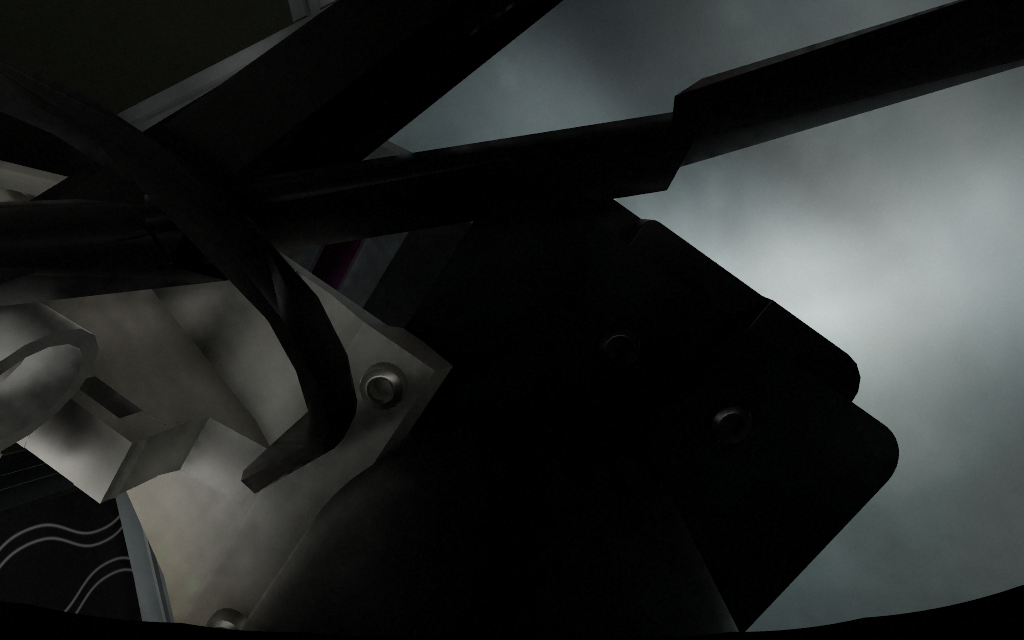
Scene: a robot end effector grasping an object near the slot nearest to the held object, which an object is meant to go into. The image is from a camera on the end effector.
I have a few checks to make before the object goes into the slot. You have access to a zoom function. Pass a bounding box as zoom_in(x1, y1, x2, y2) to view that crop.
zoom_in(150, 0, 600, 450)
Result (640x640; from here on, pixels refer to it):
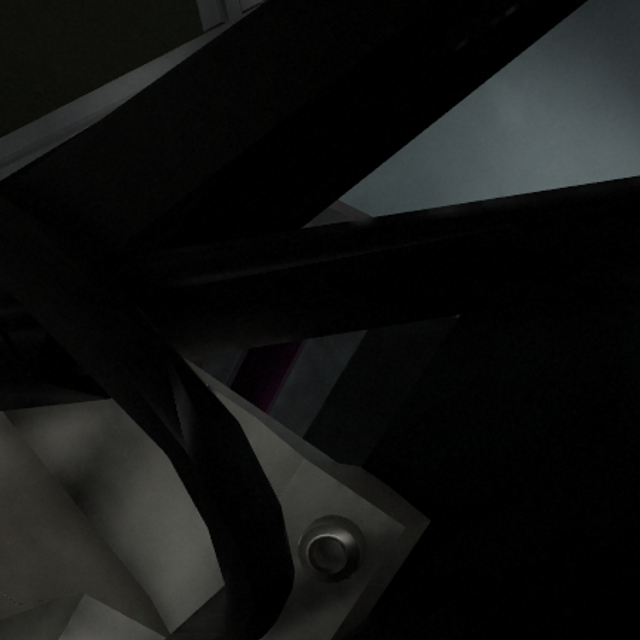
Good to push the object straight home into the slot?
Not yet. Tilt the object's back end 4.1 degrees closer to the camera, pivoting on its leading end. Move the object 15 mm down in the image and 21 mm farther from the camera. Then slide it straight in.
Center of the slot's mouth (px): (245, 406)
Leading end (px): (336, 401)
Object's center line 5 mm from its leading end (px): (352, 413)
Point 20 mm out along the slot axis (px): (298, 446)
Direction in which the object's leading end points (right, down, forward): [-0.80, -0.58, 0.15]
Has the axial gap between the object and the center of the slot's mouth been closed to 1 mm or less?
No
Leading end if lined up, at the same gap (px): (328, 469)
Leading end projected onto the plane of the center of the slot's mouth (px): (244, 335)
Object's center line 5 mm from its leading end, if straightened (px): (351, 412)
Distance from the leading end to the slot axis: 26 mm
